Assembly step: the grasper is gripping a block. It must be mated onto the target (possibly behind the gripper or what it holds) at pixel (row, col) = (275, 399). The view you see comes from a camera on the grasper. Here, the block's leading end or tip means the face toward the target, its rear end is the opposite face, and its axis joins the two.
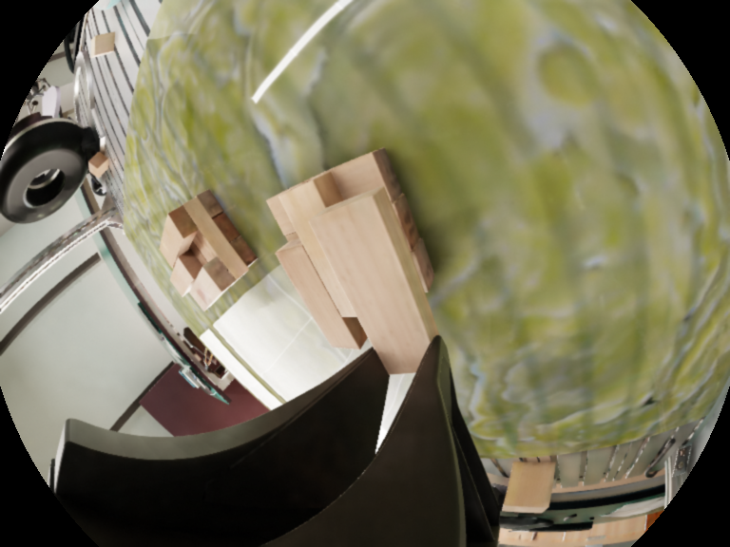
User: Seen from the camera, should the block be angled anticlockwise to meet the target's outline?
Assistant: No
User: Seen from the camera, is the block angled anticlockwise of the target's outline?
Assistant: Yes
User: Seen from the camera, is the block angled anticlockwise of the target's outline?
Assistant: Yes
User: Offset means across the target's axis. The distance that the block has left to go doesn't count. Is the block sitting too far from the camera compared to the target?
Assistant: No
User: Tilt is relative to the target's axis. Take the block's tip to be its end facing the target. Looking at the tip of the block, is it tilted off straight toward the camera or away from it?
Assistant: Away
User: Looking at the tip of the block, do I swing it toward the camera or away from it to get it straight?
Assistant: Toward
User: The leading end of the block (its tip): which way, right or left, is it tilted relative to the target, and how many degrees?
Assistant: Left, 6°
